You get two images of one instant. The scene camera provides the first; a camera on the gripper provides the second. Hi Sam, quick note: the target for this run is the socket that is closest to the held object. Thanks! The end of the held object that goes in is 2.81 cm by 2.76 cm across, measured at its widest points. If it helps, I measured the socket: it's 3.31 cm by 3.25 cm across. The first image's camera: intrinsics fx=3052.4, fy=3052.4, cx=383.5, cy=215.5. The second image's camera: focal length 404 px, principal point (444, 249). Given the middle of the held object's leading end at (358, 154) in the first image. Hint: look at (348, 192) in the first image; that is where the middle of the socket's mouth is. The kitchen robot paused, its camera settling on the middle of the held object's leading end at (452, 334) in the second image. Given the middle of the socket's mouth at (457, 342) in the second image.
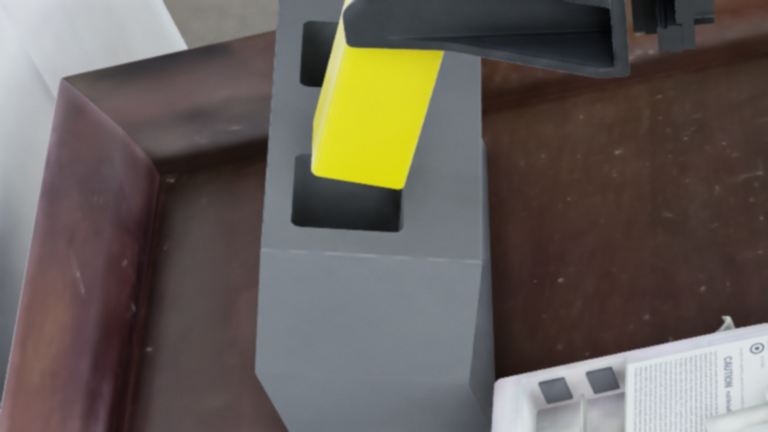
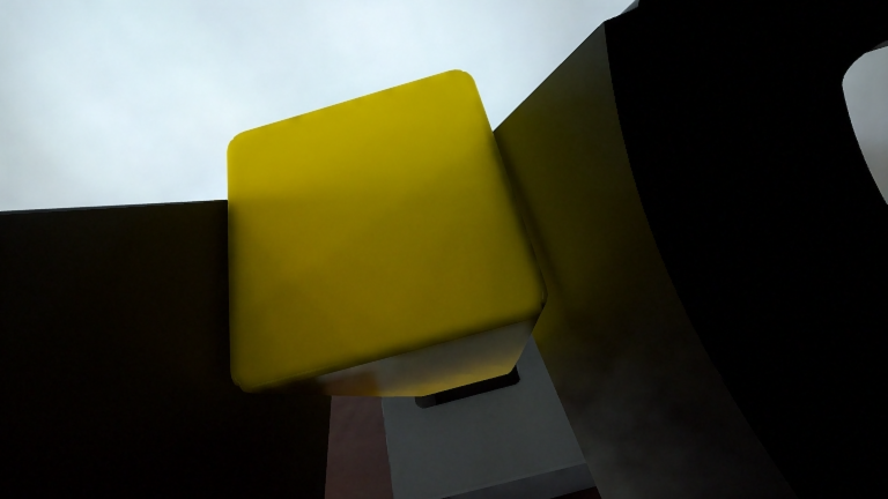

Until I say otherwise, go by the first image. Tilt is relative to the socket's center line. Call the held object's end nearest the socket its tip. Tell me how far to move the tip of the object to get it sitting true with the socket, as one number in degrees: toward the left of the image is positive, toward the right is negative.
-8.2°
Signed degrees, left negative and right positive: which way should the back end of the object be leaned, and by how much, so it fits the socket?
-8.2°
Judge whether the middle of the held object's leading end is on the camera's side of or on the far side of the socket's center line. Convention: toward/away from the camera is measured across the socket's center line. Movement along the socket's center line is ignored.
Far side
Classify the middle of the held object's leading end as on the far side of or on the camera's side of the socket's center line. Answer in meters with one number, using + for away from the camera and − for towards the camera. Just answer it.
+0.001
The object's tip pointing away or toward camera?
toward
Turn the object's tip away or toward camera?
away
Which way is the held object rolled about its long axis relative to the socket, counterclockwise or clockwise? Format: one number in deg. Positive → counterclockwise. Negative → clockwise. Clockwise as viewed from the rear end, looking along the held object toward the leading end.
+0.4
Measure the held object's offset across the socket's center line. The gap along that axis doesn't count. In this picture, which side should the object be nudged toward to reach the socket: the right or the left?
It should be nudged toward the left.
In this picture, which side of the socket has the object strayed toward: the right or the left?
It has strayed toward the right.
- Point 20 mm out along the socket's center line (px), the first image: (352, 141)
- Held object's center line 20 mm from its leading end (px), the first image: (371, 101)
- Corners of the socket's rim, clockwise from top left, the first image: (294, 153), (404, 159), (403, 232), (290, 226)
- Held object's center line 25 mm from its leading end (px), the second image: (441, 317)
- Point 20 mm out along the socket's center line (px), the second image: (444, 322)
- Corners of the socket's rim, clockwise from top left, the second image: (399, 308), (493, 282), (523, 382), (416, 410)
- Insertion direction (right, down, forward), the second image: [0.20, 0.47, 0.86]
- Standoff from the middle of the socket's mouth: 0.014 m
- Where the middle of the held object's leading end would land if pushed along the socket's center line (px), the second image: (461, 348)
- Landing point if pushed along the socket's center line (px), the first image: (355, 191)
